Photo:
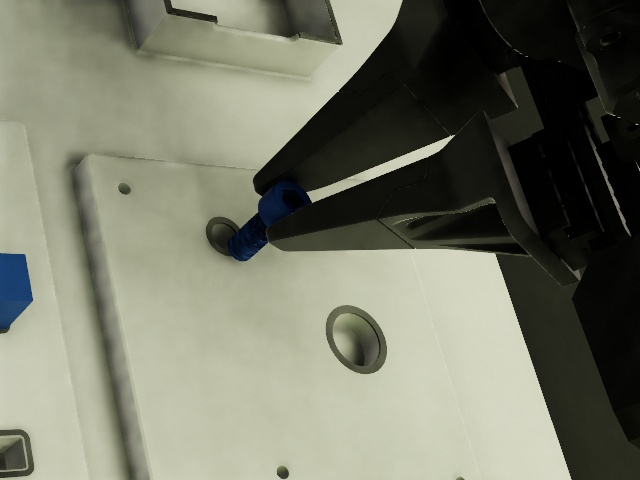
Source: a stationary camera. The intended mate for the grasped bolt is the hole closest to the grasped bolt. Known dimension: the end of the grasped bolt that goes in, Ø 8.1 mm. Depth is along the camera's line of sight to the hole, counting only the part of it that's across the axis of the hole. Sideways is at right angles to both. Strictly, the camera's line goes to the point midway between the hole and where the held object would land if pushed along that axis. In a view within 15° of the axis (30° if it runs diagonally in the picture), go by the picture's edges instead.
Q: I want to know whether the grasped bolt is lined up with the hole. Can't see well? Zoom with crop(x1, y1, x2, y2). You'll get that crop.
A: crop(200, 200, 310, 310)
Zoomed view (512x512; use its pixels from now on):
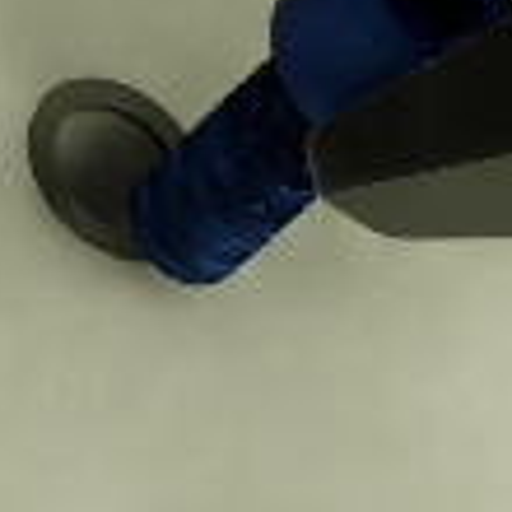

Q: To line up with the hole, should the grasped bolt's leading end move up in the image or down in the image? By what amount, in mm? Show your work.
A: Leading end at [180, 231], hole at [118, 169]
Gap along the axis ≈ 1.3 mm
Pushed straight in, it lands at [169, 240]
Its miss has a component of 87.5 px down in the image
Scale that way ≈ 16.45 px/mm
Offset = 87.5 / 16.45 = 5.3 mm
Answer: 5.3 mm up
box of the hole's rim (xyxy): [56, 104, 180, 233]
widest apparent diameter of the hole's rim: 145 px
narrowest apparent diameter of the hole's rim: 105 px
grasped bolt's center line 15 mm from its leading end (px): [310, 112]
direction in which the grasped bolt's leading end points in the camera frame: [-0.56, 0.47, 0.68]
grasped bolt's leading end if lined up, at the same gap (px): [129, 159]
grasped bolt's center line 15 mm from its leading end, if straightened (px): [310, 115]
